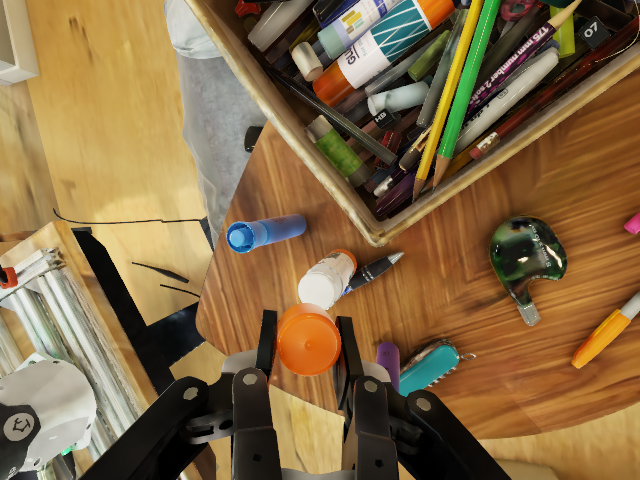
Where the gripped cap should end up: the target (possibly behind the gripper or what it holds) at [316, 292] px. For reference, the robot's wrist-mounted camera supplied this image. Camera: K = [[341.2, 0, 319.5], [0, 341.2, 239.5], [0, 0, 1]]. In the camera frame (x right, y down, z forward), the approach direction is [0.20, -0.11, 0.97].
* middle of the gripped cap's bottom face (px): (305, 330)
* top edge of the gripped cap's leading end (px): (305, 302)
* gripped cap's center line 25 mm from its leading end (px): (311, 345)
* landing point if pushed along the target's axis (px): (320, 307)
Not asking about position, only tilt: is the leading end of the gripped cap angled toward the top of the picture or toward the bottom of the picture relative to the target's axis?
down
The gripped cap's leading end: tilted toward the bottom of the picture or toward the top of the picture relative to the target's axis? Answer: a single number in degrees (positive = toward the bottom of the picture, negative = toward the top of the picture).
6.5
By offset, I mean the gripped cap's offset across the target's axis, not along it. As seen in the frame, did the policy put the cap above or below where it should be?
Below
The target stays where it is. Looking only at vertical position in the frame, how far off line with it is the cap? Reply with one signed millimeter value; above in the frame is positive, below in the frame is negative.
-8.8 mm
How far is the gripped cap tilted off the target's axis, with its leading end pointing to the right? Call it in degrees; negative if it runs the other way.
-19.4
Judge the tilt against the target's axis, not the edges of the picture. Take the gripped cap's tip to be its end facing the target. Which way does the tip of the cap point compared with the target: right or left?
Left
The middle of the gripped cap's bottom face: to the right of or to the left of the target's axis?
right
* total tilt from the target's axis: 20.5 deg
